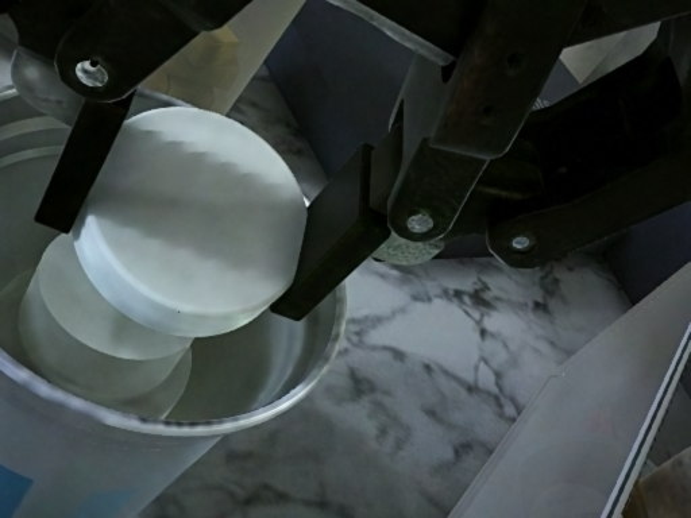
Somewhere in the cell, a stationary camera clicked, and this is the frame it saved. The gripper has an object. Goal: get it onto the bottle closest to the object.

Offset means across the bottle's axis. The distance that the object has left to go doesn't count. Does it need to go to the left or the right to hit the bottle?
left

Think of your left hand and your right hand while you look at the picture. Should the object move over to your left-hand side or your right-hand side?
It should move over to the left-hand side.

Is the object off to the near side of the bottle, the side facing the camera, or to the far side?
near

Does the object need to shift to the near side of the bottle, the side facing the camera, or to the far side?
far

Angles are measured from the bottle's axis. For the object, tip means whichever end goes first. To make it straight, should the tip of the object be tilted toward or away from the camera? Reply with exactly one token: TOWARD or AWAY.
TOWARD
